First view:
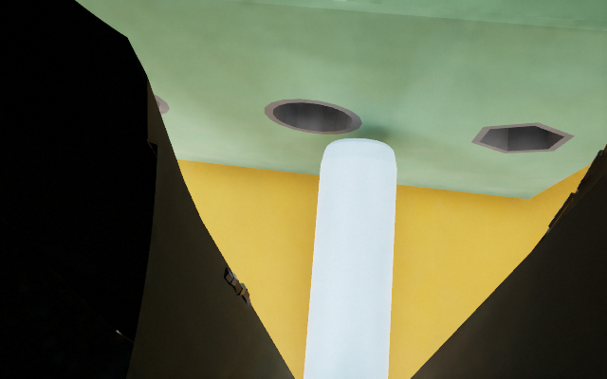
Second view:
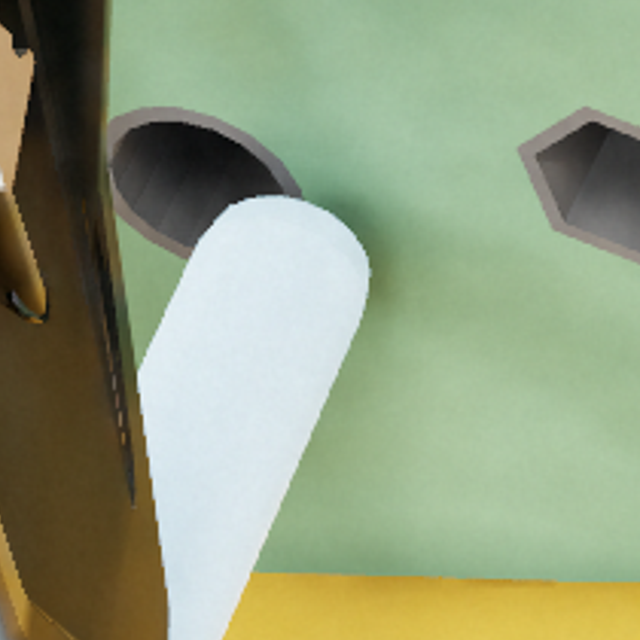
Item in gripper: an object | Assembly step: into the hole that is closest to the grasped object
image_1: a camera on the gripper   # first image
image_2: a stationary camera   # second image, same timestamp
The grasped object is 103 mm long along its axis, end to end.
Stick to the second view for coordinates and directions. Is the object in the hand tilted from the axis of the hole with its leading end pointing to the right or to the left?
left

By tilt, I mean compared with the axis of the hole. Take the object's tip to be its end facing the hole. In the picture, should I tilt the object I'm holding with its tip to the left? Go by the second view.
No
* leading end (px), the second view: x=294, y=246
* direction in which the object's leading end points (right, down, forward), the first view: [0.08, -0.97, 0.21]
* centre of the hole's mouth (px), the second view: x=198, y=188
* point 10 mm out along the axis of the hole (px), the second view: x=149, y=280
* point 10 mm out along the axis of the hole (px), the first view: x=305, y=172
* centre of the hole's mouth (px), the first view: x=312, y=118

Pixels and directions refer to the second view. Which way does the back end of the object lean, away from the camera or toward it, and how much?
Toward the camera, 1.7 degrees.
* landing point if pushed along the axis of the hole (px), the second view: x=312, y=212
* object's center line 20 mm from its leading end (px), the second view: x=209, y=436

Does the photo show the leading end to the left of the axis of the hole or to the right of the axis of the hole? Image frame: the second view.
right

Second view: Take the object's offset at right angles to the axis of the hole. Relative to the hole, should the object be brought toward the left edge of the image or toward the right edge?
It should be brought toward the left edge.
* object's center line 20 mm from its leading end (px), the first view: x=352, y=259
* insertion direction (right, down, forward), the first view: [0.14, -0.97, 0.21]
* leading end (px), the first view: x=359, y=147
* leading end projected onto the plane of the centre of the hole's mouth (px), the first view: x=362, y=128

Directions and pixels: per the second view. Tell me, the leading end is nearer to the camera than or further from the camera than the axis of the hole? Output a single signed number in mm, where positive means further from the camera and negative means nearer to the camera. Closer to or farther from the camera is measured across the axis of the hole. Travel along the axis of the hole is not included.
-3.7

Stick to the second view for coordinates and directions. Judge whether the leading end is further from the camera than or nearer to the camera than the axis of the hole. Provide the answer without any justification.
nearer
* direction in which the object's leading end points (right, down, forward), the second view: [0.30, -0.68, 0.67]
